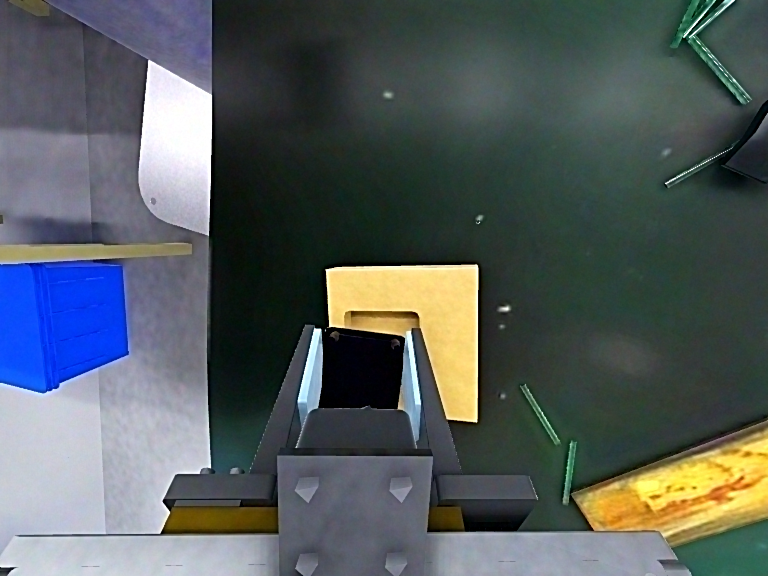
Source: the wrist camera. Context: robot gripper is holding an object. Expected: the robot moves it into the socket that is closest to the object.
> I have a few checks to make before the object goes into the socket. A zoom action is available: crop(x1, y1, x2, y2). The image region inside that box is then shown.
crop(300, 270, 500, 470)
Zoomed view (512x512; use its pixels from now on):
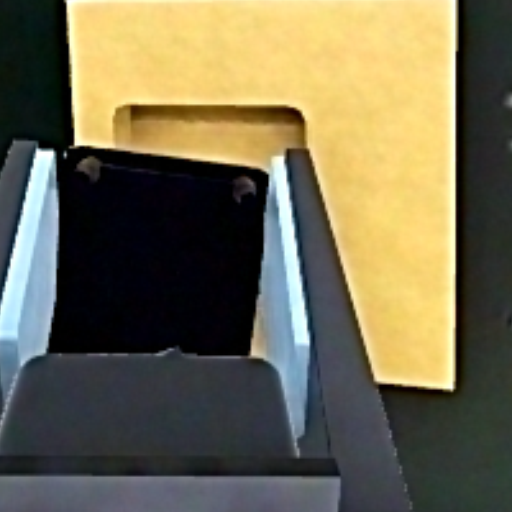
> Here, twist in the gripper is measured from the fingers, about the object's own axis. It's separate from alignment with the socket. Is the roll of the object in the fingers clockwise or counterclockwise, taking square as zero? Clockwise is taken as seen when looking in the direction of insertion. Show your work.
Across its leading end, its midline runs from [48, 257] to [259, 285]
Square in the fingers, that would run from [47, 268] to [260, 274]
So it's rolled about 6° clockwise
So: Clockwise
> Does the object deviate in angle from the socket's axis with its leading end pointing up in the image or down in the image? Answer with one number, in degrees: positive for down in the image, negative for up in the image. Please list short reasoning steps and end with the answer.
Leading end at [154, 271]
10 mm back along its center line: [151, 286]
If it were straight, that would be at [135, 294]
The difference has a component of 9.1 px up in the image
At about 5.37 px/mm, that's 9.1 / 5.37 = 1.7 mm
Its back end leans asin(1.7 / 10) = 10° that way, so its leading end points down in the image
So: 10
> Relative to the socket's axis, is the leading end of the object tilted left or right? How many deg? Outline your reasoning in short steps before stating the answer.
Leading end at [154, 271]
10 mm back along its center line: [151, 286]
If it were straight, that would be at [135, 294]
The difference has a component of 15.2 px right
At about 5.42 px/mm, that's 15.2 / 5.42 = 2.8 mm
Its back end leans asin(2.8 / 10) = 16° that way, so its leading end points left
So: Left, 16°
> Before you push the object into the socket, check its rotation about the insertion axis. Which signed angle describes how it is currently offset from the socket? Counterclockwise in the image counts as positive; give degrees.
-9°
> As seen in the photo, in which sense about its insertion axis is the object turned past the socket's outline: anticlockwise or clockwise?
clockwise
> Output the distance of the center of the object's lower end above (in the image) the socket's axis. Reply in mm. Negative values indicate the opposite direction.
-3.1
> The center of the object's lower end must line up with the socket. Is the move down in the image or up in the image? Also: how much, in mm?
Up, 3.1 mm
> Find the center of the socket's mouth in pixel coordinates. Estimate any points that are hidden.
[209, 210]
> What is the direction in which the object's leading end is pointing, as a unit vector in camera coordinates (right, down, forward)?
[-0.04, 0.02, 1.00]
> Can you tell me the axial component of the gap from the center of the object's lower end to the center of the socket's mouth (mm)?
26.1 mm
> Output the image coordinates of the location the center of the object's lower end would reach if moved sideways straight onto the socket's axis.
[173, 258]
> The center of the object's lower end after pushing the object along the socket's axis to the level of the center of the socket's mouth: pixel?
[192, 222]
